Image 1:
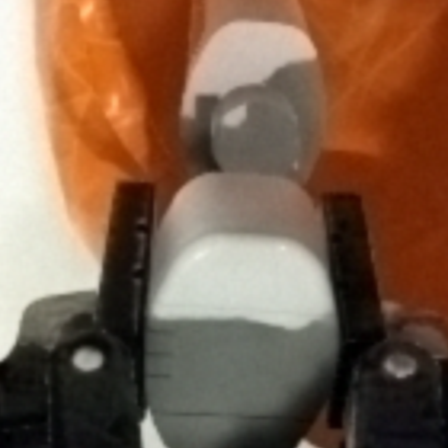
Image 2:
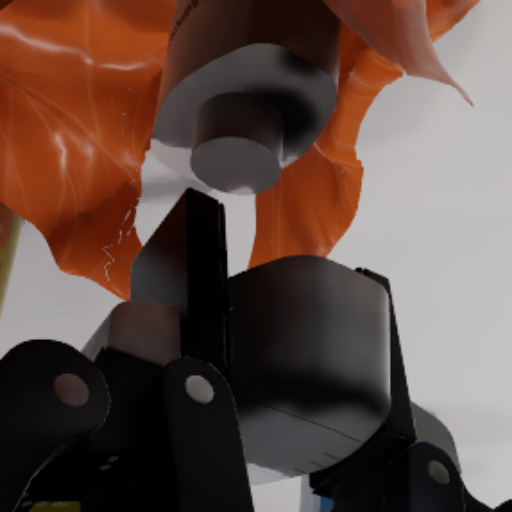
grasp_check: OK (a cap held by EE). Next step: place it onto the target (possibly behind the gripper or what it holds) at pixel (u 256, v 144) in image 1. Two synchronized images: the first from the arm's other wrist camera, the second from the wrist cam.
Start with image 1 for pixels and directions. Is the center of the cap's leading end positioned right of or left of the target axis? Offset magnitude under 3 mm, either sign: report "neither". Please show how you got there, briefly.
Leading end at [235, 290], target at [256, 144]
Gap along the axis ≈ 39.5 mm
Pushed straight on, it lands at [229, 190]
Its miss has a component of 30.0 px left
Scale that way ≈ 4.9 px/mm
Offset = 30.0 / 4.9 = 6.1 mm
So: Left
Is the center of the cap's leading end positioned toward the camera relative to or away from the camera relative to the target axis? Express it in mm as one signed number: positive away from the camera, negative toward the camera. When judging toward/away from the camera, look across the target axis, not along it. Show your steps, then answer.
Image 1: leading end at [235, 290], target at [256, 144]
Image 2: leading end at [271, 327], target at [235, 167]
Let g be the gap along the axis, d the offset away from image 1's camera, and s the offset to the right in image 1
s ≈ -6.1 mm
In image 1 it looks 24.3 mm out along the axis: 0.39 g + 0.92 d + 0.04 s = 24.3
In image 2 it looks 26.2 mm out along the axis: 0.78 g - 0.59 d - 0.21 s = 26.2
Solving: g = 39.5 mm, d = 9.9 mm
So: +9.9
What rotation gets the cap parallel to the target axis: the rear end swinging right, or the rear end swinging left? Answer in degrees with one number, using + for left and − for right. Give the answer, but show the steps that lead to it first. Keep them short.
Leading end at [235, 290]
20 mm back along its center line: [239, 362]
If it were straight, that would be at [239, 358]
The difference has a component of 0.6 px left
At about 6.64 px/mm, that's 0.6 / 6.64 = 0.1 mm
Its rear end leans asin(0.1 / 20) = 0° that way
So: 0
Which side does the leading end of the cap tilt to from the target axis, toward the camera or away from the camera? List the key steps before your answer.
Leading end at [235, 290]
20 mm back along its center line: [239, 362]
If it were straight, that would be at [239, 358]
The difference has a component of 3.7 px away from the camera
At about 5.27 px/mm, that's 3.7 / 5.27 = 0.7 mm
Its rear end leans asin(0.7 / 20) = 2° that way, so its leading end points toward the camera
So: Toward
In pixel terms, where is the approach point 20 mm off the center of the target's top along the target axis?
[261, 186]
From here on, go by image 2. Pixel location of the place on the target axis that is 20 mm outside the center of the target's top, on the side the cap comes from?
[226, 251]
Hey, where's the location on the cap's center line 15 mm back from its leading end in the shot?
[267, 405]
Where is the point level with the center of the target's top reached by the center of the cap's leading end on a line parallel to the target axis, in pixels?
[285, 149]
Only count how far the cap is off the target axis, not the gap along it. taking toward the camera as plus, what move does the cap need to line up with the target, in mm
-7.0 mm
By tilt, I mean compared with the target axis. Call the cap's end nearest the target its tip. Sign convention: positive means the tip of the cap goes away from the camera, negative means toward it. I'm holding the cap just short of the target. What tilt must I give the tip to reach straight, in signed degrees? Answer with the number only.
-2
